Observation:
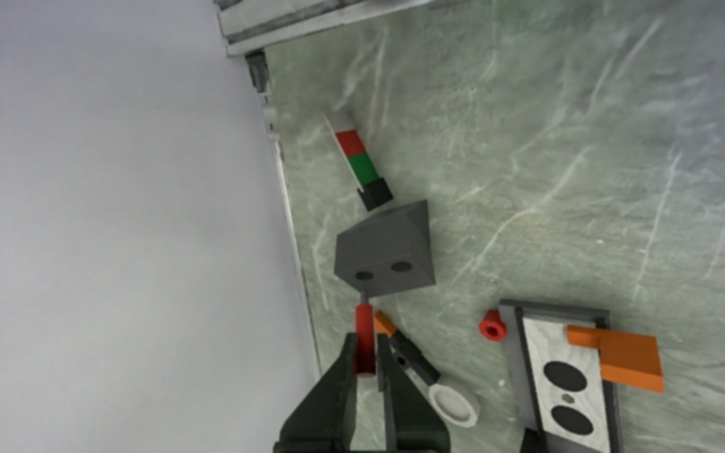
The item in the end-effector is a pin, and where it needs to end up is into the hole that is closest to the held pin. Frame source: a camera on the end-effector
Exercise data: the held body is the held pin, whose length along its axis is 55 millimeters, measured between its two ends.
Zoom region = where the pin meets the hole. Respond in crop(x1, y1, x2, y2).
crop(290, 250, 420, 380)
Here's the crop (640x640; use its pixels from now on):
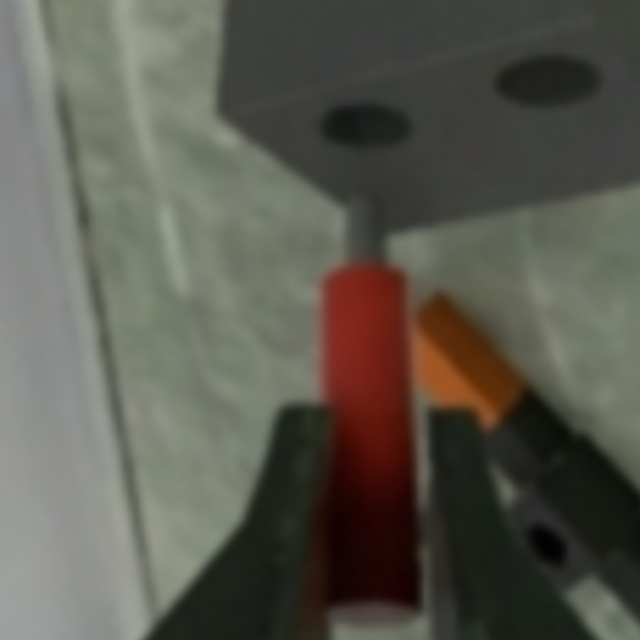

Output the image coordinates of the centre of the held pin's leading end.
x=365, y=196

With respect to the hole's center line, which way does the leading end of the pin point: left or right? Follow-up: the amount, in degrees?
Left, 1°

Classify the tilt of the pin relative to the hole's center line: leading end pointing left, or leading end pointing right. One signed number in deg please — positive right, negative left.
-1

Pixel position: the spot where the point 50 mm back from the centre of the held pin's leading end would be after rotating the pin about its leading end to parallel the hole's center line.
x=361, y=576

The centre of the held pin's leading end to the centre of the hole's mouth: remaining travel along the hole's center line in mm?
10 mm

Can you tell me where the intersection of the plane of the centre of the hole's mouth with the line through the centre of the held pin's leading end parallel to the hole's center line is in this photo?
x=366, y=131

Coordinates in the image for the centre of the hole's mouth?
x=364, y=126

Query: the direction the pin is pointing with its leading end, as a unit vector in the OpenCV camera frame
[-0.01, -0.76, 0.65]

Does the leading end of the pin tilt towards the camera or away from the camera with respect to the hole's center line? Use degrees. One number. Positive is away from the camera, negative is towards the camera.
4

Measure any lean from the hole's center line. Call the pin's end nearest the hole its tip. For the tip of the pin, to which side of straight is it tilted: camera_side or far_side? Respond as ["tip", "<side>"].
["tip", "far_side"]

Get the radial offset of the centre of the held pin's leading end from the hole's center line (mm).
2 mm
